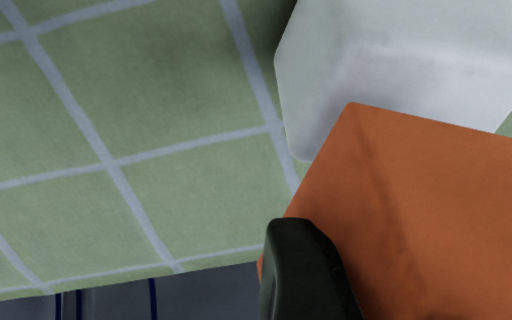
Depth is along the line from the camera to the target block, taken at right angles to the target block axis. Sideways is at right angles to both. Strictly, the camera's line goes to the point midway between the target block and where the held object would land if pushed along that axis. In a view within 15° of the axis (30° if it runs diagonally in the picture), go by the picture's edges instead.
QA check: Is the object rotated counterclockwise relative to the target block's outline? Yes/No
No

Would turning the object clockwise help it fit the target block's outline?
No.

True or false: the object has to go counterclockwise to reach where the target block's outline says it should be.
True.

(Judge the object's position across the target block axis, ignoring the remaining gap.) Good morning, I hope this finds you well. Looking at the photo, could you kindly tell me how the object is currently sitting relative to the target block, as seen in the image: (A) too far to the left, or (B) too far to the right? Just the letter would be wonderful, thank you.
A

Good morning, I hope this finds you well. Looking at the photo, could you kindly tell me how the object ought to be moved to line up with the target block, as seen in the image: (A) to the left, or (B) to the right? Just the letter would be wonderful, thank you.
B

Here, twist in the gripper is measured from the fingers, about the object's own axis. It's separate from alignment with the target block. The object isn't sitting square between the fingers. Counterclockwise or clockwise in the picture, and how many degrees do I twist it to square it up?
Counterclockwise, 16°

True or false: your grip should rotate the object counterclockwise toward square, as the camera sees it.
True

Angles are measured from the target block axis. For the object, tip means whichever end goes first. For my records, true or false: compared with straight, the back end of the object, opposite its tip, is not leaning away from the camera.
True

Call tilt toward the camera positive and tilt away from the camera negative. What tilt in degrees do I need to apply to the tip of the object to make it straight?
+9°

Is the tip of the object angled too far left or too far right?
Too far left

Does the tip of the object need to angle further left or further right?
Further right

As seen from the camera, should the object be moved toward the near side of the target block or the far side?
far

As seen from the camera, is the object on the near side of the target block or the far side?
near
